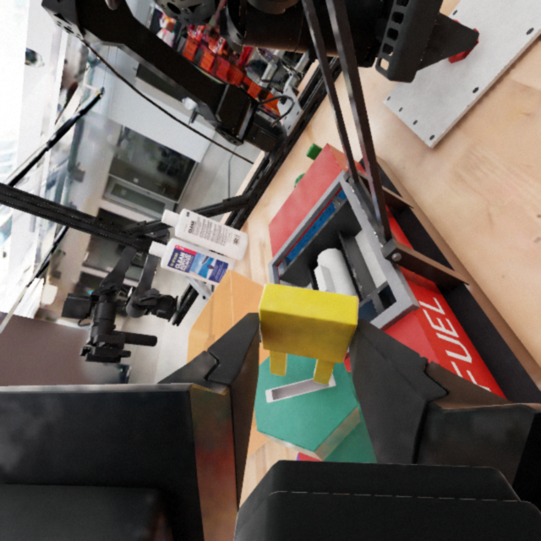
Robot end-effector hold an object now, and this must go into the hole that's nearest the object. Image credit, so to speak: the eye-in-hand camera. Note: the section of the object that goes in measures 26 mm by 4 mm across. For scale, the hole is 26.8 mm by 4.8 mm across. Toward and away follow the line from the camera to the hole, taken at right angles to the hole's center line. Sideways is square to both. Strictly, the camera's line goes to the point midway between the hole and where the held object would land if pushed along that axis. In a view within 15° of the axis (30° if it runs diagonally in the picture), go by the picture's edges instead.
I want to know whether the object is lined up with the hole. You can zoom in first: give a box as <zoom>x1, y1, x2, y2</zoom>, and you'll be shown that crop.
<zoom>190, 210, 400, 420</zoom>
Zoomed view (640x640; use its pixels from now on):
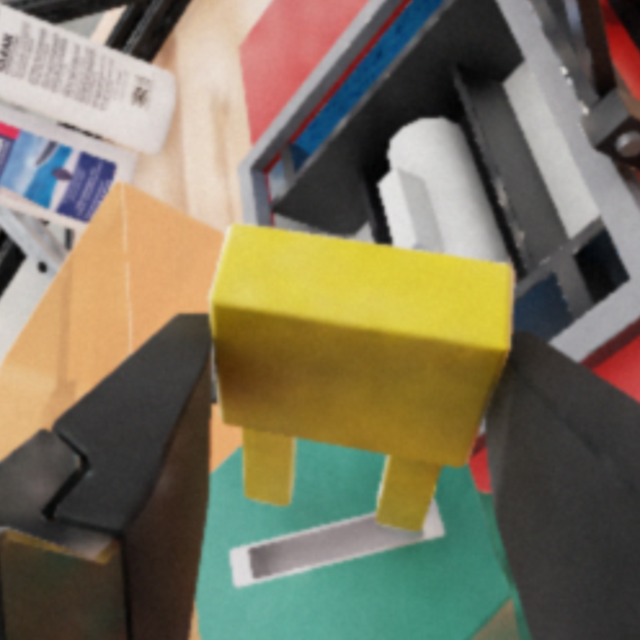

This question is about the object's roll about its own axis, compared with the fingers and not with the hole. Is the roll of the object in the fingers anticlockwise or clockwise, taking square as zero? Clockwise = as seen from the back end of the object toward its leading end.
Clockwise

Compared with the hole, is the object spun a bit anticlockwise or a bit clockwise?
clockwise

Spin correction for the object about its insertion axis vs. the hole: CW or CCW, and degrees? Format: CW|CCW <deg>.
CCW 21

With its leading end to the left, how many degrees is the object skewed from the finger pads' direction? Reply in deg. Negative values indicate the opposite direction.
0

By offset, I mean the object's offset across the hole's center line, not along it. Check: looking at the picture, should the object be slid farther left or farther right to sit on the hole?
Farther left

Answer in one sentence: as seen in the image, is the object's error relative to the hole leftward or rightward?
Its error is rightward.

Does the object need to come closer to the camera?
Yes.

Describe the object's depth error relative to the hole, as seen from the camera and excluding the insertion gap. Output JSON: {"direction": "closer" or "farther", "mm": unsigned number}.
{"direction": "farther", "mm": 2.6}
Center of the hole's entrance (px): (334, 542)
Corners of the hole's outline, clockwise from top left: (247, 548), (416, 505), (425, 536), (252, 580)
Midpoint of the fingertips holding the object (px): (347, 365)
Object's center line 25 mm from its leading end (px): (342, 437)
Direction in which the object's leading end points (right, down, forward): [0.02, 0.65, 0.76]
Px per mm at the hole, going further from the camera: 6.6
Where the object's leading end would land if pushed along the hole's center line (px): (337, 520)
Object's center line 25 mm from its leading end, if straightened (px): (296, 447)
